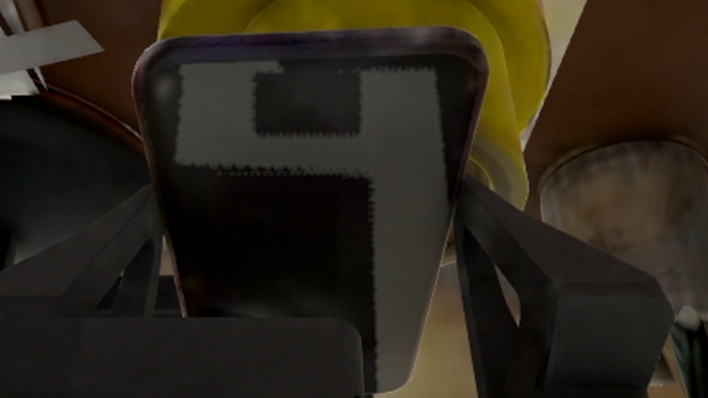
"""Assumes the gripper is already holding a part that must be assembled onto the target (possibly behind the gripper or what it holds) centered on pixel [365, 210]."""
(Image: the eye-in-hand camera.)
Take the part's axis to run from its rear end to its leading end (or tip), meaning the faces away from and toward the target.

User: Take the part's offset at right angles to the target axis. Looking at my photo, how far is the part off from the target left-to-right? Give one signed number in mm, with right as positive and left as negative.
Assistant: -17 mm
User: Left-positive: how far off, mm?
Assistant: 17 mm
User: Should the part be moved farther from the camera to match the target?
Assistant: Yes
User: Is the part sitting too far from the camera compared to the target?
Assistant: No
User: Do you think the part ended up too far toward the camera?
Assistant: Yes
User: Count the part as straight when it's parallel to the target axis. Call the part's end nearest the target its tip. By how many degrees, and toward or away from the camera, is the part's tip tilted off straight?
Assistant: 7.2 degrees, away from the camera.
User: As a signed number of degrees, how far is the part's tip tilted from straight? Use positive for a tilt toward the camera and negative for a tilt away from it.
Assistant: -7.2°
